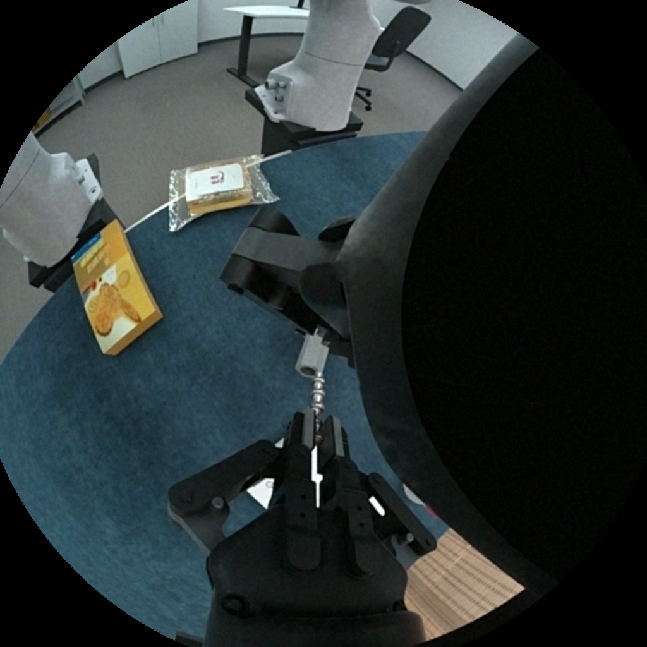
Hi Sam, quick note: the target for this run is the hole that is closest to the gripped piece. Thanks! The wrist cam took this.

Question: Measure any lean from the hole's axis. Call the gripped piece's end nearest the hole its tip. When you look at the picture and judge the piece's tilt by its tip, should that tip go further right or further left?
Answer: The tip should go further right.

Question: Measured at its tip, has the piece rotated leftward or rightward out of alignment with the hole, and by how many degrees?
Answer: Leftward, 6.1°

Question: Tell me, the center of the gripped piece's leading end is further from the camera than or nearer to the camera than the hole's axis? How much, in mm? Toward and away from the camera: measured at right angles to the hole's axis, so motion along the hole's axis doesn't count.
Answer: nearer, 6 mm

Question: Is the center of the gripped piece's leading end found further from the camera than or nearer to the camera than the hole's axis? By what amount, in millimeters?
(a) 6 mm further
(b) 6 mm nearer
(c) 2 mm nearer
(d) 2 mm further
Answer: b

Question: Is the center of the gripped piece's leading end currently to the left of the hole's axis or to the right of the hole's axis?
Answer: right

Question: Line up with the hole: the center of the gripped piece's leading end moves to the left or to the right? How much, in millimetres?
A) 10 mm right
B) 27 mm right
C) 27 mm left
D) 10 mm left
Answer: D

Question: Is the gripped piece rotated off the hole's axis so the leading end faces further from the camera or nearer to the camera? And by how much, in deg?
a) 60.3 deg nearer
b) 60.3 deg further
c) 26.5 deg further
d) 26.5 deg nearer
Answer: c

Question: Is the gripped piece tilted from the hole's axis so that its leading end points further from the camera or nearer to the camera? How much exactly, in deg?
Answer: further, 26.5 deg

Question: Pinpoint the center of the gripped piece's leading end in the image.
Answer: [318, 373]

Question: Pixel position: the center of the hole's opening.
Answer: [308, 371]

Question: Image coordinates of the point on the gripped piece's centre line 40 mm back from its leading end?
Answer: [317, 402]

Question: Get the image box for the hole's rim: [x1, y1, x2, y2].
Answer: [300, 366, 316, 375]

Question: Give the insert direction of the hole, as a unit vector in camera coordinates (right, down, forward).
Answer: [0.22, -0.72, 0.66]

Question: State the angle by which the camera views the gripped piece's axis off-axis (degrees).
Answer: 34.8 deg

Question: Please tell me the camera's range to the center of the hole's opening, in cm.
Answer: 22.5 cm

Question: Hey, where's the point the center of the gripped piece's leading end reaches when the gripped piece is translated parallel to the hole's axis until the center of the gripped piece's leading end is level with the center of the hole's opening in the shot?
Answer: [319, 371]

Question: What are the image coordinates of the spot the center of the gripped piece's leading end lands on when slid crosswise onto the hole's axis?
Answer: [307, 373]
